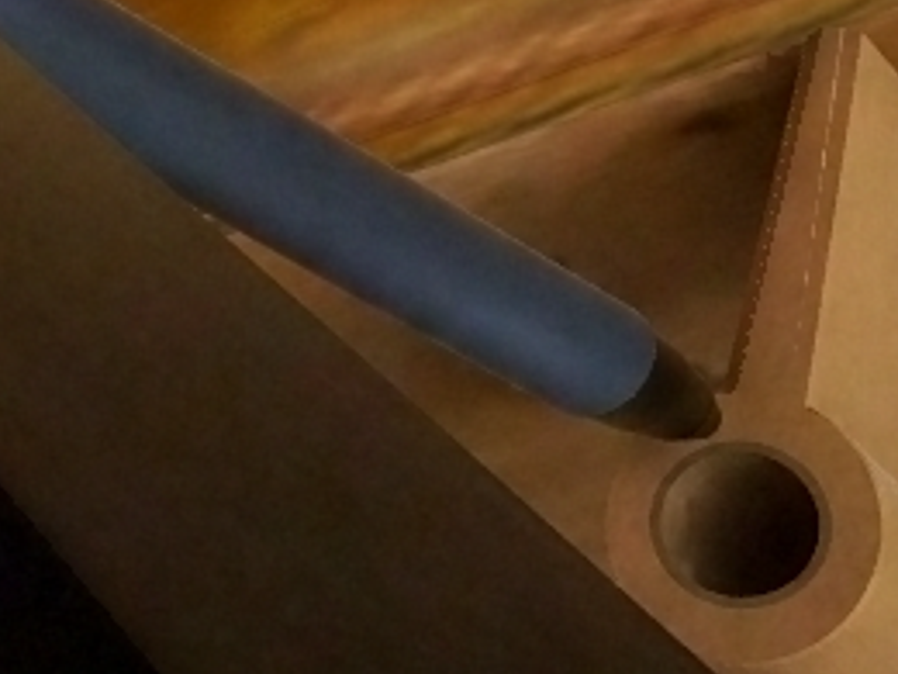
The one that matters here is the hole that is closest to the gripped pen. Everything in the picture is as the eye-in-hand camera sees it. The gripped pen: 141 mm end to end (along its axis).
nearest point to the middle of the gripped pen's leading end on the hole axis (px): (721, 508)
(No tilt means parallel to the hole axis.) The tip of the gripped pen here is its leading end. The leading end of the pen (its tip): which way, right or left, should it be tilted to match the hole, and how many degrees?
Left, 13.5°
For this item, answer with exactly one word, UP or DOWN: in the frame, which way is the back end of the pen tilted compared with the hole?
UP
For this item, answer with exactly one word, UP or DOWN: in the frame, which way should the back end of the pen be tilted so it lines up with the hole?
DOWN
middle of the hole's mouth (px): (738, 523)
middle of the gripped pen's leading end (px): (706, 421)
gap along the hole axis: 3.1 mm
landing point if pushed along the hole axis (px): (722, 436)
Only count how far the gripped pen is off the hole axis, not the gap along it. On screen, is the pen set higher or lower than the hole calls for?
higher
